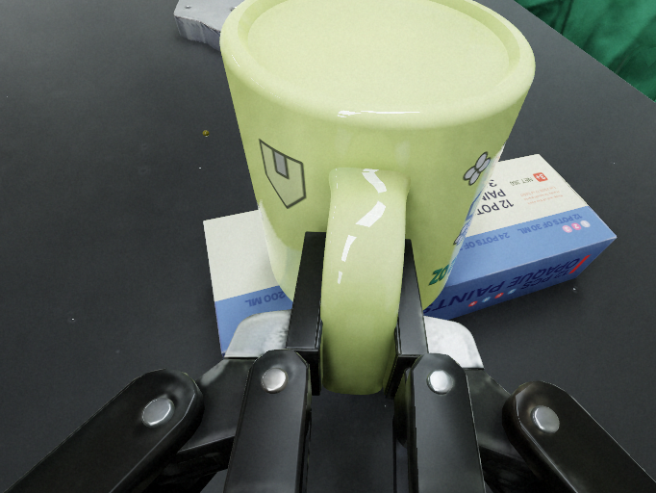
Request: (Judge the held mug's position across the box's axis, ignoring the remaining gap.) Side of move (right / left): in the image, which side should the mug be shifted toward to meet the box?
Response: Right

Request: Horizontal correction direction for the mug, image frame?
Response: right

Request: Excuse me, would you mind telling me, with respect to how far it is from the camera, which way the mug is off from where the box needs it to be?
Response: Too near the camera
